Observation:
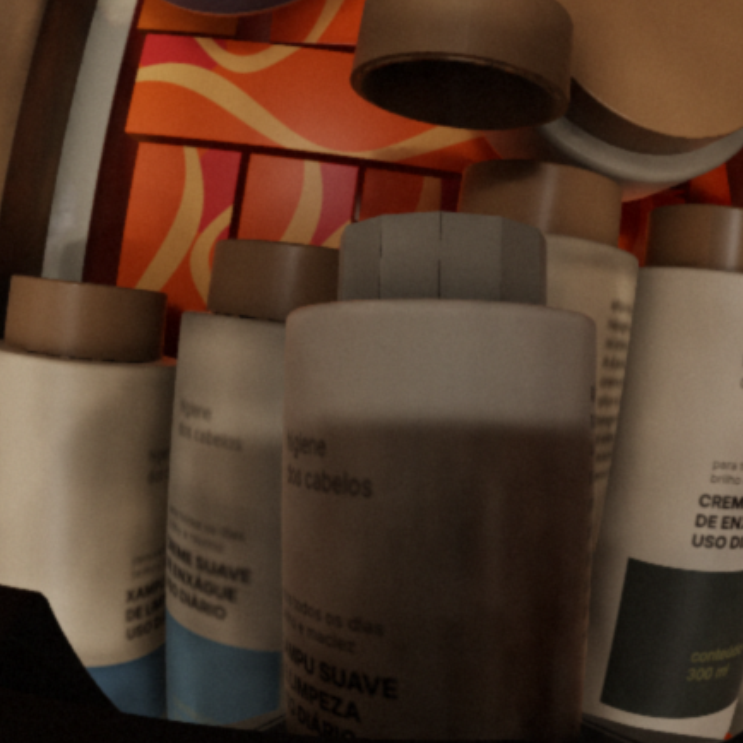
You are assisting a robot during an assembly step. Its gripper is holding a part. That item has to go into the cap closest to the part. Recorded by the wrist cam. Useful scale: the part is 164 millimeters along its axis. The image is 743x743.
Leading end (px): [443, 238]
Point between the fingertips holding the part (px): [426, 725]
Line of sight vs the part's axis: 77°
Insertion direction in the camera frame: [0.12, -0.99, 0.01]
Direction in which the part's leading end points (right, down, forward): [0.02, -1.00, 0.10]
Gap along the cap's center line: 30.5 mm
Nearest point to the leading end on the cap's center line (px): [440, 242]
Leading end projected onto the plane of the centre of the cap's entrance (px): [461, 89]
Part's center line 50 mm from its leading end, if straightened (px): [411, 495]
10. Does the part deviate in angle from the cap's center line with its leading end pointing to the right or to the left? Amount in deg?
Left, 6°
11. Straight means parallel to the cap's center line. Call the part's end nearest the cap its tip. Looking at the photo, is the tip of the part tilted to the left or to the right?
To the left.
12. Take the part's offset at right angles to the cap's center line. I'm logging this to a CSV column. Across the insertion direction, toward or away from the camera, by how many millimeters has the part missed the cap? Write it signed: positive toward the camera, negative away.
5.9
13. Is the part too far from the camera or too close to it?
Too close to the camera, by 5.9 mm.
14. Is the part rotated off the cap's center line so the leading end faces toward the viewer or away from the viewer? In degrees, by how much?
Away, 5°
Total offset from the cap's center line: 6.0 mm
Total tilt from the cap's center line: 8°
